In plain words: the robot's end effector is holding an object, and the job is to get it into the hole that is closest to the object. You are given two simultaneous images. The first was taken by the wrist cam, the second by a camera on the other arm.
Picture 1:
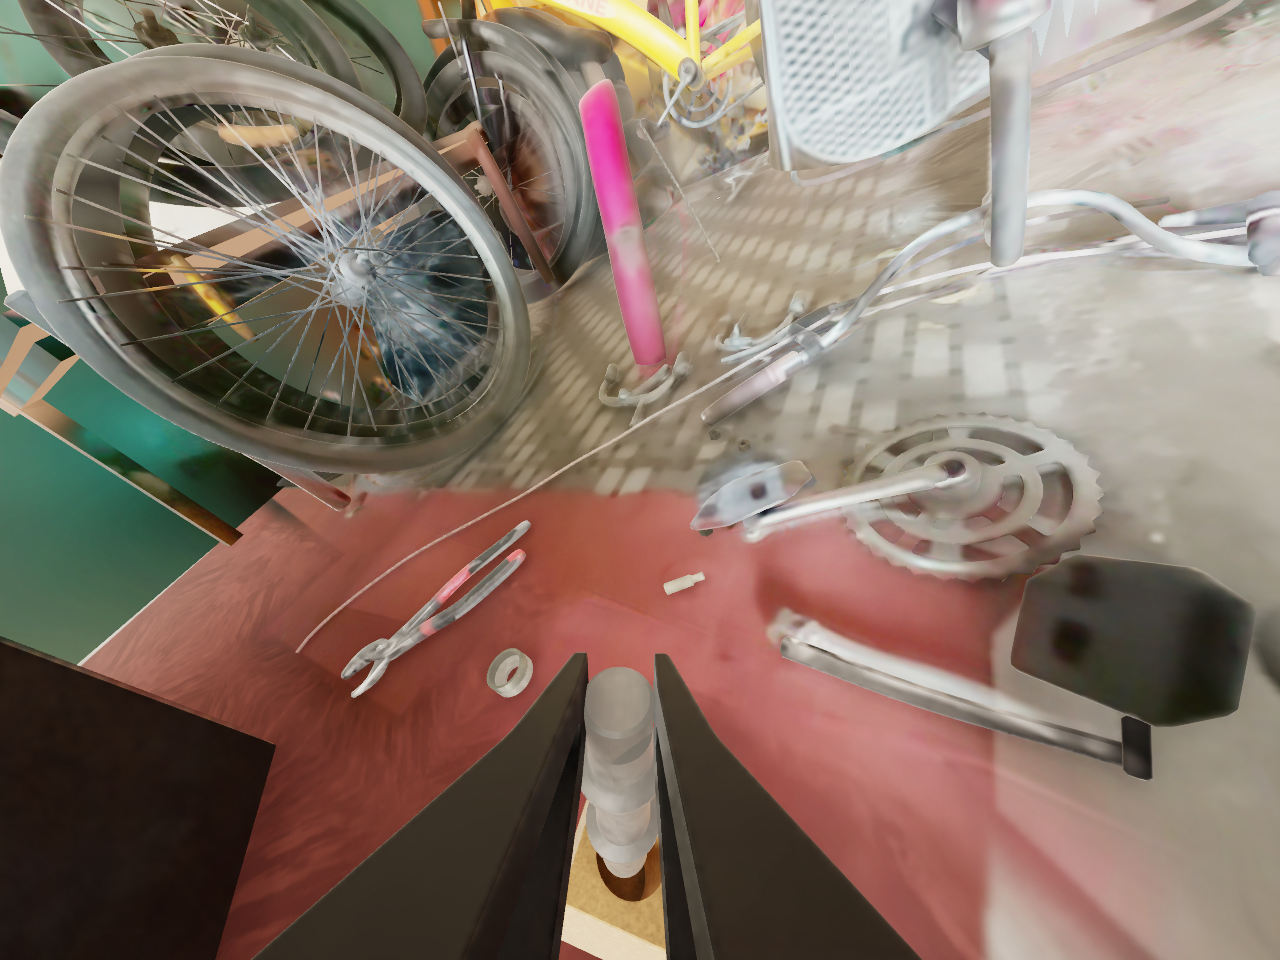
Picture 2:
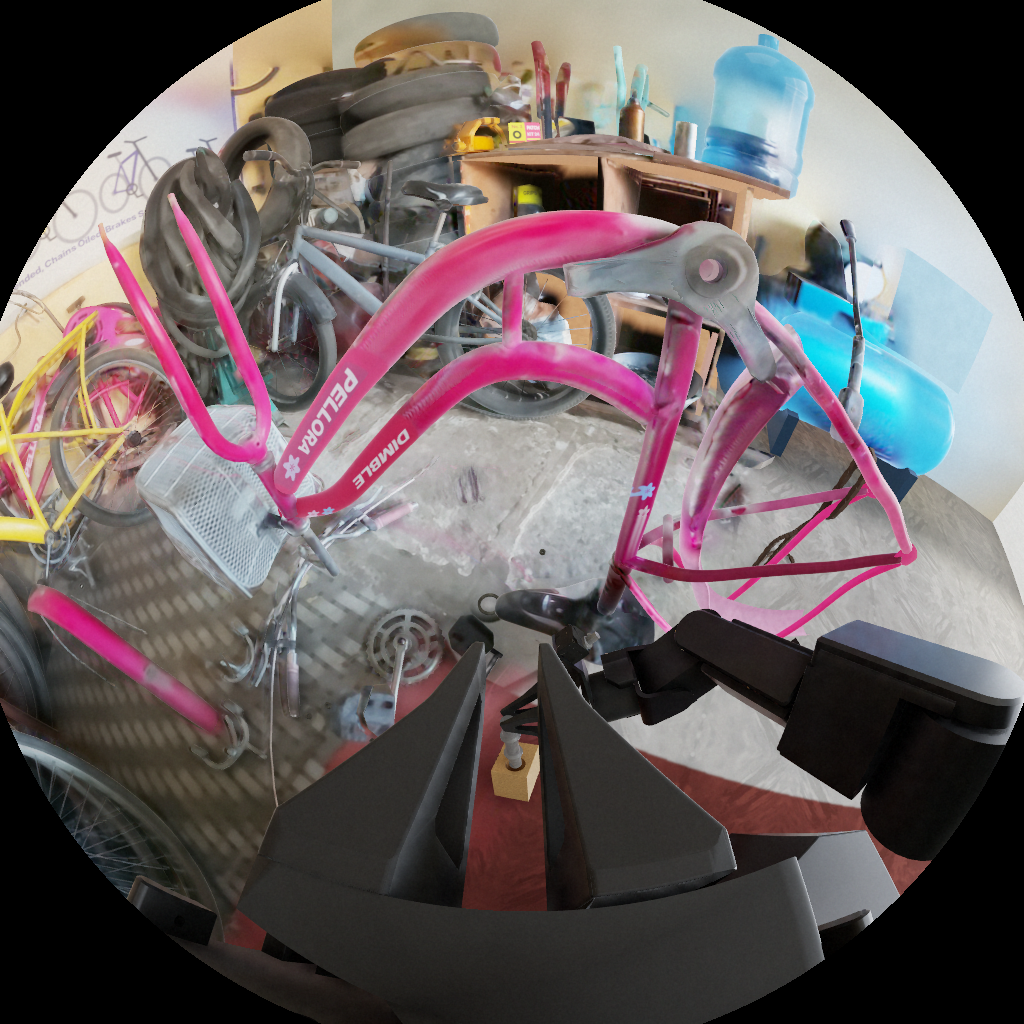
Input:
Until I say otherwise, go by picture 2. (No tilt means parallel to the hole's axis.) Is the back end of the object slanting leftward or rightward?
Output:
It slants leftward.
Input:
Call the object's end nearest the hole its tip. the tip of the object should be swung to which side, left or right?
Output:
left
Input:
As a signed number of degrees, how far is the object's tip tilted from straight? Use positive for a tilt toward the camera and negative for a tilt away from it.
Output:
-13°
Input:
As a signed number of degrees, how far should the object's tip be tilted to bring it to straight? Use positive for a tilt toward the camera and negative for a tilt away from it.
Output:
+13°
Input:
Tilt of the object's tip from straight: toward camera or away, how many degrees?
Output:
Away, 13°
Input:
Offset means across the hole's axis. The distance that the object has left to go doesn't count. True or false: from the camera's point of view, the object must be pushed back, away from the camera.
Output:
True
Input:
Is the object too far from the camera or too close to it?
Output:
Too close to the camera, by 4.0 mm.
